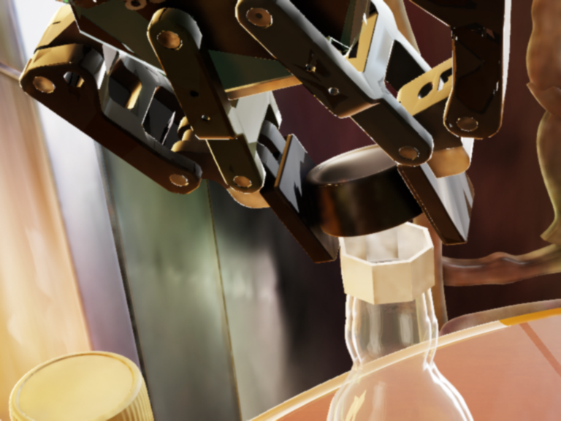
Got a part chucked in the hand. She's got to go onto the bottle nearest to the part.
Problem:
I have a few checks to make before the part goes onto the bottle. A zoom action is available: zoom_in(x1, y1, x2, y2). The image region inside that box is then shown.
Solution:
zoom_in(240, 120, 450, 330)
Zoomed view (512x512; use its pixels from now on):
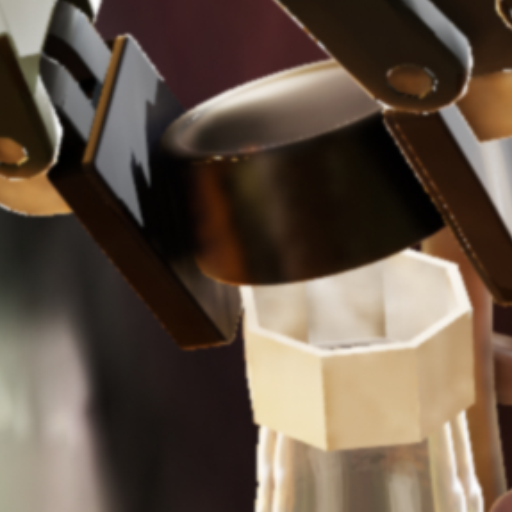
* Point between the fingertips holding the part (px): [375, 269]

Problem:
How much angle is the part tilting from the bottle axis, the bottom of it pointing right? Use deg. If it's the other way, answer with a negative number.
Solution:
12

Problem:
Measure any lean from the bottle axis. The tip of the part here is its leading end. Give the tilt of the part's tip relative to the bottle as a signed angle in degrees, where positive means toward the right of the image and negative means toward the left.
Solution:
+12°

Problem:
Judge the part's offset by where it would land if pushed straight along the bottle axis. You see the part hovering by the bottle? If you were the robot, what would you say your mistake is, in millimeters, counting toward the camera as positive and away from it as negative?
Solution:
+2.2 mm

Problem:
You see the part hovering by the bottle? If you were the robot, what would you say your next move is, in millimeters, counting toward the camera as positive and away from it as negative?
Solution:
-2.2 mm

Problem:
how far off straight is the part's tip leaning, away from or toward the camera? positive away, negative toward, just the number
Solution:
-9°

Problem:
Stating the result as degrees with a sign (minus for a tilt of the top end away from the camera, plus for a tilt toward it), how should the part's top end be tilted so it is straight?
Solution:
+9°

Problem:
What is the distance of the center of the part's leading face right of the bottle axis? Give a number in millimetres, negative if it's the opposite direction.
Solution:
-2.1

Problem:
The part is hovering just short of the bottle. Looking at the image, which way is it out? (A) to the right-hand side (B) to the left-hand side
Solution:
B
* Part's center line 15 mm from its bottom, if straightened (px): [326, 120]
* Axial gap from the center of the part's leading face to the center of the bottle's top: 10.6 mm
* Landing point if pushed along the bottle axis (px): [337, 305]
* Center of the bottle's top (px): [353, 296]
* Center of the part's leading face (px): [332, 231]
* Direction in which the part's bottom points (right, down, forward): [0.30, 0.91, 0.29]
